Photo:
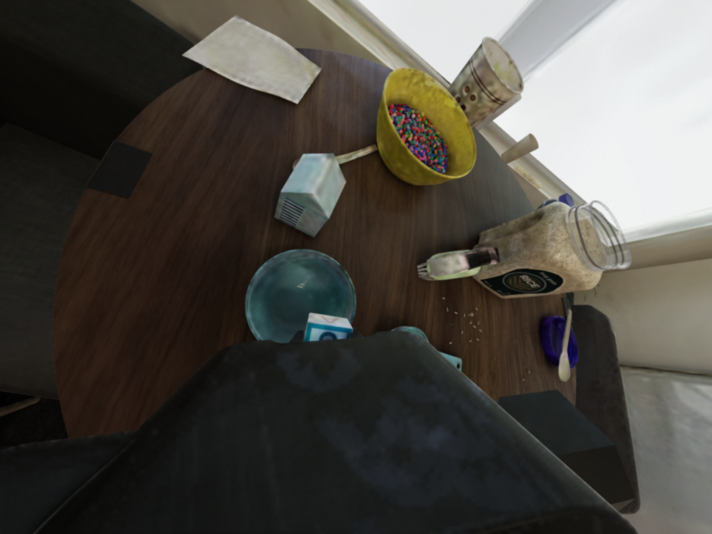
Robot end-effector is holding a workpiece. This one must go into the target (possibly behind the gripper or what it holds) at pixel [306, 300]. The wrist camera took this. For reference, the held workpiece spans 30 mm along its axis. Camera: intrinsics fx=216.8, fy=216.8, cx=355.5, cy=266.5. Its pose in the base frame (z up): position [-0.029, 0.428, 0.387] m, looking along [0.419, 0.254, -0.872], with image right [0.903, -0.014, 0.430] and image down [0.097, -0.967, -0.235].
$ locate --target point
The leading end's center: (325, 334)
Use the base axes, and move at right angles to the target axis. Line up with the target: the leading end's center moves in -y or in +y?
+y
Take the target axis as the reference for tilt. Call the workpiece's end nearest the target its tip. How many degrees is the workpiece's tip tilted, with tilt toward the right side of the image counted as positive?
15°
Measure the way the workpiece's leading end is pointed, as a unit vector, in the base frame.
[0.26, 0.24, -0.94]
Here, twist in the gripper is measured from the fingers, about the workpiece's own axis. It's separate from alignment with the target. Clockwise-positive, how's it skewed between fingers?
+12°
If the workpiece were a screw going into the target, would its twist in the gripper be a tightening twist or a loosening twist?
It would be a tightening twist of 12 degrees.
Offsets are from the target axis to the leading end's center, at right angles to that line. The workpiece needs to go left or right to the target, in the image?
Left
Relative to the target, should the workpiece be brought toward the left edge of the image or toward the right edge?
It should be brought toward the left edge.
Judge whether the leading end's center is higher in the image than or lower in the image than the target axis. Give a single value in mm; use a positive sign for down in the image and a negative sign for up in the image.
26.4
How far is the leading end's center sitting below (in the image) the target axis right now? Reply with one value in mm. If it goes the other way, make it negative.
26.4
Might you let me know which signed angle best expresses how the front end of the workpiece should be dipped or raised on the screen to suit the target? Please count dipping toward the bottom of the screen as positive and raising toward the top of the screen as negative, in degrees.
+14°
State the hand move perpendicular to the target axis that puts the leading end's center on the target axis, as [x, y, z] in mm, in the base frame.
[-12.4, 26.6, 0.0]
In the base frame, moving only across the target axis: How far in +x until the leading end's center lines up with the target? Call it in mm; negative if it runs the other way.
-12.4
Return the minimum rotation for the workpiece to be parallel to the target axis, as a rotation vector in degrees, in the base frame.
[-14, 15, 0]
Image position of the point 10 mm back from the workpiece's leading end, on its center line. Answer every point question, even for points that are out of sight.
(325, 338)
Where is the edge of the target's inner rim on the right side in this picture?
(354, 303)
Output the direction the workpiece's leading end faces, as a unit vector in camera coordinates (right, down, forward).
[-0.17, 0.01, 0.99]
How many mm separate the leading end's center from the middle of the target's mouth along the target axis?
Hard to tell when looking along the axis: about 2 to 21 mm. A look from the side would settle it.
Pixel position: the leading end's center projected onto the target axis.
(310, 299)
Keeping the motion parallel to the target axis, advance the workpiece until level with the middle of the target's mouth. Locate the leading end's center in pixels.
(320, 334)
